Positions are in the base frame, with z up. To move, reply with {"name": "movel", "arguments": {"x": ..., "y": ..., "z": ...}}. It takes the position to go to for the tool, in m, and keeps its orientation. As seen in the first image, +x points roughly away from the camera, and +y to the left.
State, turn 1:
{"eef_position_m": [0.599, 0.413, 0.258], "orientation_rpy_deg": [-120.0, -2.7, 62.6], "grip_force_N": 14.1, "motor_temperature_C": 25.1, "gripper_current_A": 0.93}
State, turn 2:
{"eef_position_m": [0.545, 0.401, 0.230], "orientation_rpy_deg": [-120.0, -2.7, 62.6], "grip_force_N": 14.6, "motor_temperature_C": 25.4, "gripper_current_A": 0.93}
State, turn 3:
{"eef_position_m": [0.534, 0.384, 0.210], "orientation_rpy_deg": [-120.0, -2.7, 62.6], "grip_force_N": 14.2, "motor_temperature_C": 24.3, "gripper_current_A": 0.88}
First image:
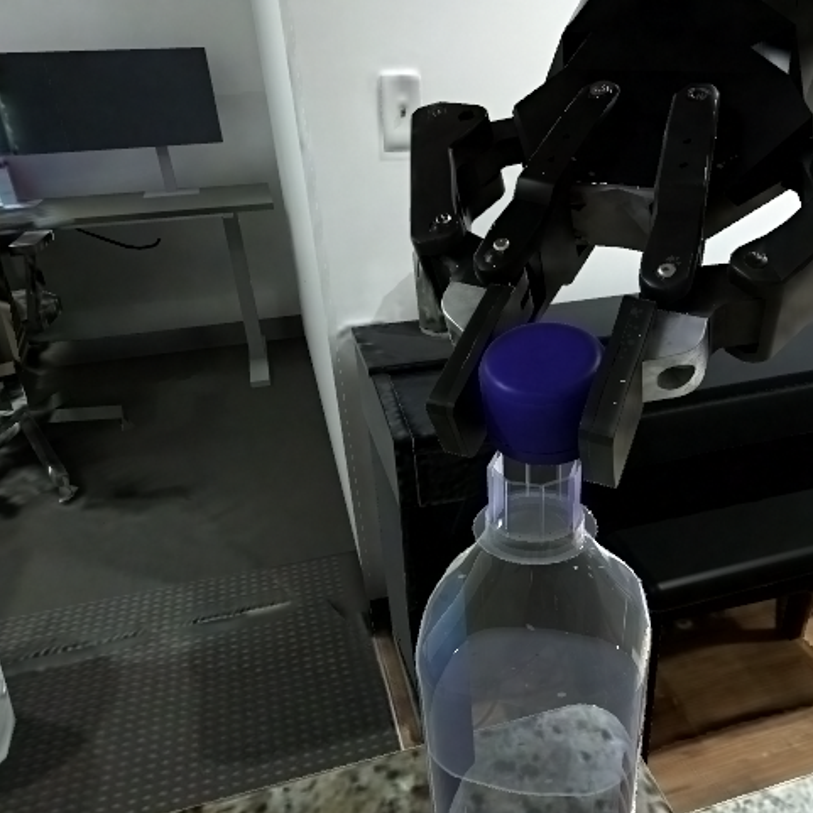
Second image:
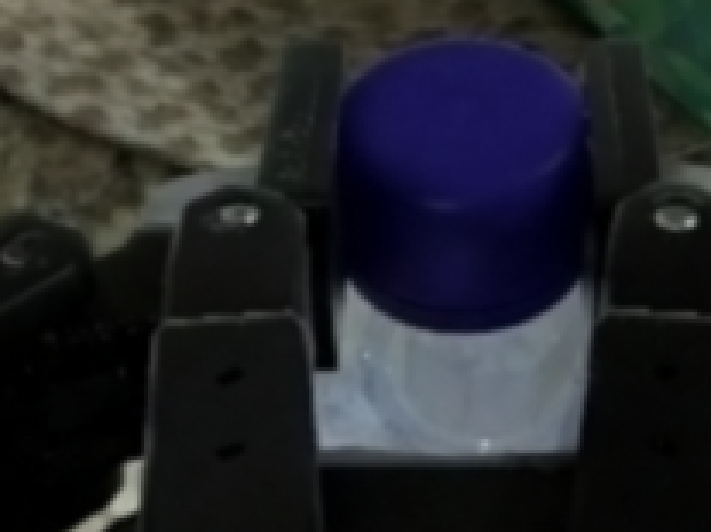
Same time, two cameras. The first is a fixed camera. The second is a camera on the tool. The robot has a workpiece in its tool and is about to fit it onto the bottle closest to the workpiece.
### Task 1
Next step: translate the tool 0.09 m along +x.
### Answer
{"name": "movel", "arguments": {"x": 0.624, "y": 0.384, "z": 0.210}}

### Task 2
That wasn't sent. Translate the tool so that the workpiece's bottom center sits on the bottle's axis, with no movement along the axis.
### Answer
{"name": "movel", "arguments": {"x": 0.537, "y": 0.387, "z": 0.210}}
